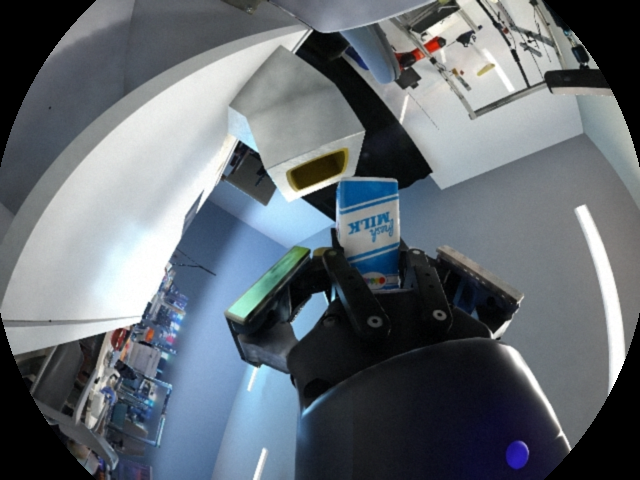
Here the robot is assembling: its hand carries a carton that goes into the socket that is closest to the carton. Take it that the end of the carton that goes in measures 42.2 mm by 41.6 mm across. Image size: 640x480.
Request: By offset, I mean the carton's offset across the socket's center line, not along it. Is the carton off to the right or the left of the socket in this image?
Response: The right
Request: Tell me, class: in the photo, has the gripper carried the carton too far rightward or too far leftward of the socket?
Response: It has carried it too far rightward.
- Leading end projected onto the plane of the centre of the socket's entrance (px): (350, 158)
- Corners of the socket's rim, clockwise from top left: (287, 171), (346, 148), (343, 172), (296, 191)
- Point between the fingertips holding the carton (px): (362, 239)
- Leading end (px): (364, 184)
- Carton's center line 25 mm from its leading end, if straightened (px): (379, 215)
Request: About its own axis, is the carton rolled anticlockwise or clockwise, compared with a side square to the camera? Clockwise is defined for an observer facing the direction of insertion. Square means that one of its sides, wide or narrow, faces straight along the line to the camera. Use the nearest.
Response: Clockwise
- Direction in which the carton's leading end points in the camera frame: [0.00, -1.00, 0.01]
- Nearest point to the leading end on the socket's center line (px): (331, 198)
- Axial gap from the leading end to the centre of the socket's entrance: 22.8 mm
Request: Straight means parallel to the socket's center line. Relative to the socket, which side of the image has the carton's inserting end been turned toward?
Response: Right
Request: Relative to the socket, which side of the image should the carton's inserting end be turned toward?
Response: Left
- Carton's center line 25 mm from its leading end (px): (365, 218)
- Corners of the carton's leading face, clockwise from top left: (340, 175), (397, 177), (382, 191), (336, 190)
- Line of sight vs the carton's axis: 75°
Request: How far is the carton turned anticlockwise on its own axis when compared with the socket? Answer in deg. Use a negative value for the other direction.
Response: -1
